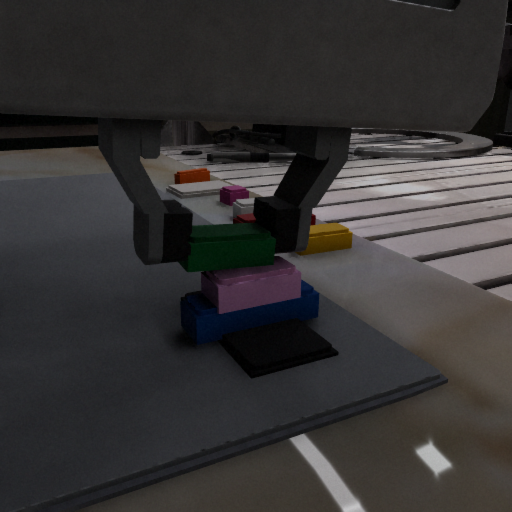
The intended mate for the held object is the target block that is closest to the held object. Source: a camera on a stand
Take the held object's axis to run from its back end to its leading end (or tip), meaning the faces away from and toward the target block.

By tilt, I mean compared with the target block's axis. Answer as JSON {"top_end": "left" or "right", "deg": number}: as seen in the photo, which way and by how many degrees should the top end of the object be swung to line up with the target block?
{"top_end": "left", "deg": 4}
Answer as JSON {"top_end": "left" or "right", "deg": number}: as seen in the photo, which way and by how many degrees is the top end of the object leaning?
{"top_end": "right", "deg": 4}
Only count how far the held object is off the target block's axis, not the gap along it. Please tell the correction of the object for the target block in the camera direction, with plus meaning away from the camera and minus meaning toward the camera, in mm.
-2.5 mm
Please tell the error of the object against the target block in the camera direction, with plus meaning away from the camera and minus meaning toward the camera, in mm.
+2.5 mm
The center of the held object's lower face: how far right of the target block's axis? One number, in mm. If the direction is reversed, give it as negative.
-9.7
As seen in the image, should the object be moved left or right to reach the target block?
Right
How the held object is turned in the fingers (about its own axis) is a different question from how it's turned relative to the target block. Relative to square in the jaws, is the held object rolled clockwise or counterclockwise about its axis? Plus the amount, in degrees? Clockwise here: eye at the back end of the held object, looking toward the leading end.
clockwise, 2°
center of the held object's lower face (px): (223, 260)
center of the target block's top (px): (251, 266)
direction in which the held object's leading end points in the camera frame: [-0.08, 0.94, 0.32]
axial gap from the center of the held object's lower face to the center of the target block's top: 1.4 mm
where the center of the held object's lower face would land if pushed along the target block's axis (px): (223, 264)
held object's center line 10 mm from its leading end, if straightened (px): (223, 233)
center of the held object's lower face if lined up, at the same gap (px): (251, 263)
